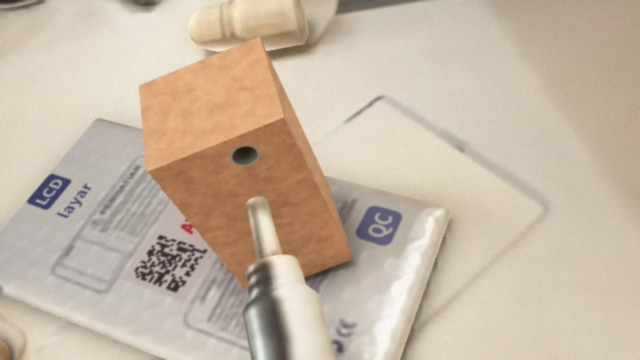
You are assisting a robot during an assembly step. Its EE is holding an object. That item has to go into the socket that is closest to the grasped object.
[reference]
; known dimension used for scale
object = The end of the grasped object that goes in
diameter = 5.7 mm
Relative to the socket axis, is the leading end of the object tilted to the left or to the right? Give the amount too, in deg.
0 degrees
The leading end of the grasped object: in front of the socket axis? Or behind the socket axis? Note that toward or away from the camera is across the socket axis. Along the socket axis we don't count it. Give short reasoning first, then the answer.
Leading end at [256, 201], socket at [244, 155]
Gap along the axis ≈ 19.9 mm
Pushed straight in, it lands at [243, 143]
Its miss has a component of 11.9 px toward the viewer
Scale that way ≈ 2.69 px/mm
Offset = 11.9 / 2.69 = 4.4 mm
So: In front
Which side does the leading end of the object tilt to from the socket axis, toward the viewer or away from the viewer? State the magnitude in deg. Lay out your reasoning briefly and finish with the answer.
Leading end at [256, 201]
30 mm back along its center line: [284, 321]
If it were straight, that would be at [282, 311]
The difference has a component of 12.8 px away from the viewer
At about 2.33 px/mm, that's 12.8 / 2.33 = 5.5 mm
Its rear end leans asin(5.5 / 30) = 11° that way, so its leading end points toward the viewer
So: Toward, 11 degrees
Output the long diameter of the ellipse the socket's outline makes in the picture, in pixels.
26 px
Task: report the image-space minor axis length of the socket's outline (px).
18 px
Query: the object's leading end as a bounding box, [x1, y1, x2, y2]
[246, 196, 267, 207]
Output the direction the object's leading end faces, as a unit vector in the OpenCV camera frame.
[-0.25, -0.84, 0.49]
